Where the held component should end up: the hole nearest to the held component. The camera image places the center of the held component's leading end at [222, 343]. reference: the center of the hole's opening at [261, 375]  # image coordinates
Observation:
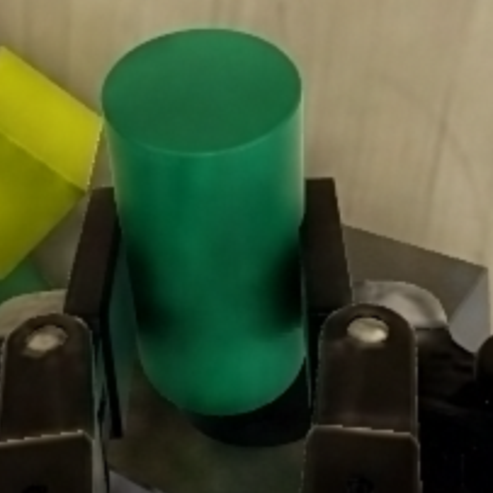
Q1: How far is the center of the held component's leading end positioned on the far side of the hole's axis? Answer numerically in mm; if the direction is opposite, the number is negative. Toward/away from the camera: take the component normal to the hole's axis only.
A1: 4.7
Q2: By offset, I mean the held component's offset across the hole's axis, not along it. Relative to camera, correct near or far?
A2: Near
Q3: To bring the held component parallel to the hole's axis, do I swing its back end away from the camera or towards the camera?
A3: Away
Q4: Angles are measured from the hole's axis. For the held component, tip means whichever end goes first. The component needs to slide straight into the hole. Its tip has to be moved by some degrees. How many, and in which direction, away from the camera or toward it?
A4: 11 degrees, toward the camera.
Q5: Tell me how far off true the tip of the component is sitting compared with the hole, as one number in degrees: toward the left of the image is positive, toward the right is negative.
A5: 3°
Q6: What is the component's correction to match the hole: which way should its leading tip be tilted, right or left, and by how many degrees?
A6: Right, 3 degrees
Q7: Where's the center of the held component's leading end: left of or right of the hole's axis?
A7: Left
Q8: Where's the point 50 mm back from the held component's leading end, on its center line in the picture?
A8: [204, 133]
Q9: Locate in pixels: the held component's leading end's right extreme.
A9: [304, 334]
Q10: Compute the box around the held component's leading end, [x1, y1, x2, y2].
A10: [139, 278, 306, 417]
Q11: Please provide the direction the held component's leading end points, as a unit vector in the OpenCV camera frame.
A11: [0.09, 0.83, 0.56]
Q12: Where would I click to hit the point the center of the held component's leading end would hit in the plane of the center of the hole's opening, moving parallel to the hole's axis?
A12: [225, 361]
